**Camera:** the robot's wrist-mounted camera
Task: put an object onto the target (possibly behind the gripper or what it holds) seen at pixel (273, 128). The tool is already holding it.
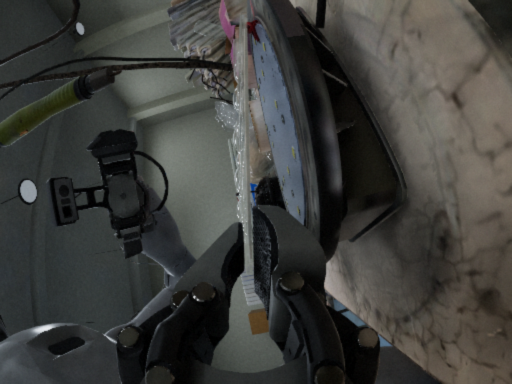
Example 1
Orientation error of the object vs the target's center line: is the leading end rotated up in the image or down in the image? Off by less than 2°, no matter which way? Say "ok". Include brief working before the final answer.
Leading end at [249, 143]
10 mm back along its center line: [236, 143]
If it were straight, that would be at [236, 146]
The difference has a component of 2.5 px up in the image
At about 1.26 px/mm, that's 2.5 / 1.26 = 2.0 mm
Its back end leans asin(2.0 / 10) = 12° that way, so its leading end points down in the image
So: down
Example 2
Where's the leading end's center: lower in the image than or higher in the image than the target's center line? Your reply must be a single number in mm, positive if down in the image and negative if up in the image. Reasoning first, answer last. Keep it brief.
Leading end at [249, 143], target at [273, 128]
Gap along the axis ≈ 20.3 mm
Pushed straight on, it lands at [274, 138]
Its miss has a component of 9.3 px down in the image
Scale that way ≈ 1.3 px/mm
Offset = 9.3 / 1.3 = 7.2 mm
So: 7.2
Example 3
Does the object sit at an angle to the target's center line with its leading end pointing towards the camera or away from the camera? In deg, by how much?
0°
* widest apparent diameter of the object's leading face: 262 px
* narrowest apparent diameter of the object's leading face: 4 px
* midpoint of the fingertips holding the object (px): [248, 224]
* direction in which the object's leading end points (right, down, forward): [1.00, -0.02, 0.02]
